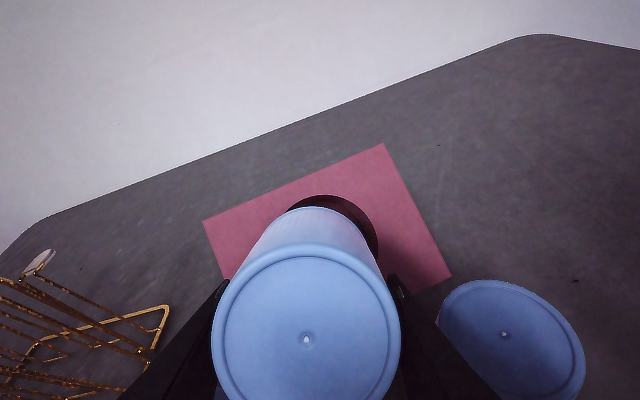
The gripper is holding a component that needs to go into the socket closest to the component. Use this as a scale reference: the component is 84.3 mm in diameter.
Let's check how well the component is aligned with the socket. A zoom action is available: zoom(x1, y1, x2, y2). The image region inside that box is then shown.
zoom(200, 110, 430, 340)
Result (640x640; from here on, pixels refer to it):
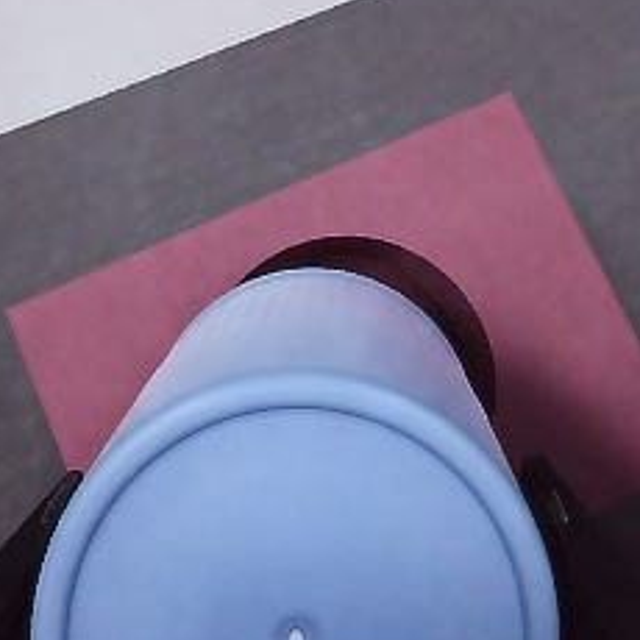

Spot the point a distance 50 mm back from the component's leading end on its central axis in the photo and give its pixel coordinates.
(308, 486)

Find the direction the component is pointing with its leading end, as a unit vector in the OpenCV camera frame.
[-0.01, 0.05, 1.00]

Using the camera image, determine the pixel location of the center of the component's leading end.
(312, 430)

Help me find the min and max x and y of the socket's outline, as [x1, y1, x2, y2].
[198, 236, 495, 539]

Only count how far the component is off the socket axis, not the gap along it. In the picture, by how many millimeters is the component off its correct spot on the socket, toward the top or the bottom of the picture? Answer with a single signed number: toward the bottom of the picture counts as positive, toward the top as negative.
+12 mm

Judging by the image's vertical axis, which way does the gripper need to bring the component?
Up

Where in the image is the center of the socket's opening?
(347, 383)

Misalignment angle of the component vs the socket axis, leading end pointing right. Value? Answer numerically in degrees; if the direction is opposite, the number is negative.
+1

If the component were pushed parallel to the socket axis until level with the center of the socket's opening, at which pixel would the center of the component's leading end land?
(313, 424)

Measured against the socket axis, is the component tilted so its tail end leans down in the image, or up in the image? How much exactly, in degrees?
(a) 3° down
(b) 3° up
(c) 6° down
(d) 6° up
c

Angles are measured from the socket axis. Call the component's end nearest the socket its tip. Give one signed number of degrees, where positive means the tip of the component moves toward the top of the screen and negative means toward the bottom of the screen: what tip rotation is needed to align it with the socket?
-6
